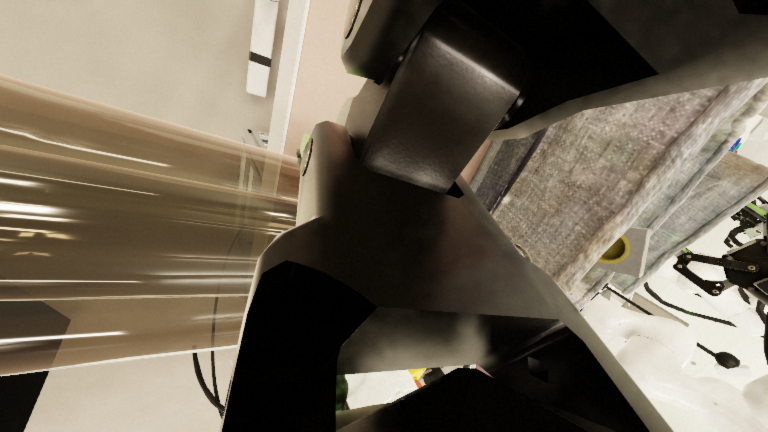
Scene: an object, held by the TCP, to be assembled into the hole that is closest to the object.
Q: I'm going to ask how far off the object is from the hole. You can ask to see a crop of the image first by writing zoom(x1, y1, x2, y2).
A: zoom(470, 110, 700, 340)
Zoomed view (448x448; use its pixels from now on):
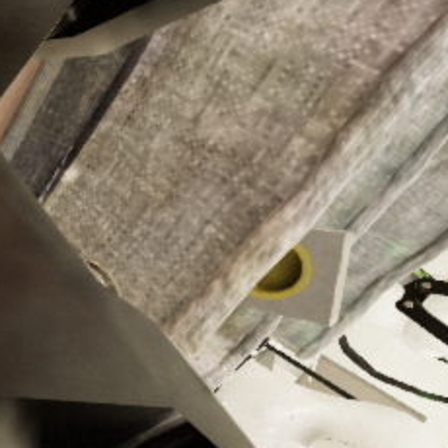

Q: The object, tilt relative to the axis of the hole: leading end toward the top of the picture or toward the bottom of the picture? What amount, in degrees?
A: Hard to tell from this view: probably between 7 degrees up and 22 degrees down. A closer look or another angle would help.

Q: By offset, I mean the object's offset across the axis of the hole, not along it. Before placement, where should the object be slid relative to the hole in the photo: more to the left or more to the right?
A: It should be slid more to the left.

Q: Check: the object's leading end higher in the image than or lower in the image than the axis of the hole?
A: Higher

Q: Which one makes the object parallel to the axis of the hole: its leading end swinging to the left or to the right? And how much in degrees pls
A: Can't tell exactly from this view: somewhere between 21 degrees left and 7 degrees right. I'd look again from closer, or from another side.

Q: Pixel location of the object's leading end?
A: [79, 302]

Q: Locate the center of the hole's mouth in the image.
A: [264, 265]

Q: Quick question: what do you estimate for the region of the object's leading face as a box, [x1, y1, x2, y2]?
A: [40, 259, 125, 346]

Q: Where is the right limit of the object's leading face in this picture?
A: [125, 311]

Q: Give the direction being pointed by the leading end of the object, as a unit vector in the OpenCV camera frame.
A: [0.81, 0.16, 0.56]

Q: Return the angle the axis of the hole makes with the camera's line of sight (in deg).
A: 15

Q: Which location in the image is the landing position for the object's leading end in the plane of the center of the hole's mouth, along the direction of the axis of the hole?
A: [268, 251]

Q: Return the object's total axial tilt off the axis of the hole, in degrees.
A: 11
